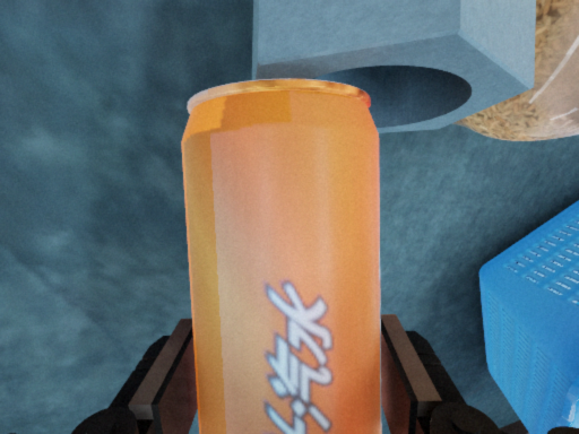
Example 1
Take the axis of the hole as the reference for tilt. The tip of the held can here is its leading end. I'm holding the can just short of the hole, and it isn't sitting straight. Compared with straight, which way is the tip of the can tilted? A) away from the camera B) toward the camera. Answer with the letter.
B
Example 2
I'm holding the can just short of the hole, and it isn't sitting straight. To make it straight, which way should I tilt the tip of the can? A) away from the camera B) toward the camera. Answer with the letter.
A
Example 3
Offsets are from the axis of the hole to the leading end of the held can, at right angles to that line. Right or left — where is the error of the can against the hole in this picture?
Left
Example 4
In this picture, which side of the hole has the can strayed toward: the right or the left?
It has strayed toward the left.
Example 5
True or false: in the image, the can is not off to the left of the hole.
False
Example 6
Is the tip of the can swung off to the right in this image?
No.
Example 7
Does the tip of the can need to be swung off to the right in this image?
Yes.
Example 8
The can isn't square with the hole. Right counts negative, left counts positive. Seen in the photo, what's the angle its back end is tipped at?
-3°
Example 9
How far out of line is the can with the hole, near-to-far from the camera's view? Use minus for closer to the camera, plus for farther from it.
-13.5 mm
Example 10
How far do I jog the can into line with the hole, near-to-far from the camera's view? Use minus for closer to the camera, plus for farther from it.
+13.5 mm
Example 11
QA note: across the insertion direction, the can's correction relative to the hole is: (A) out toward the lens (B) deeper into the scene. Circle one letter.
B
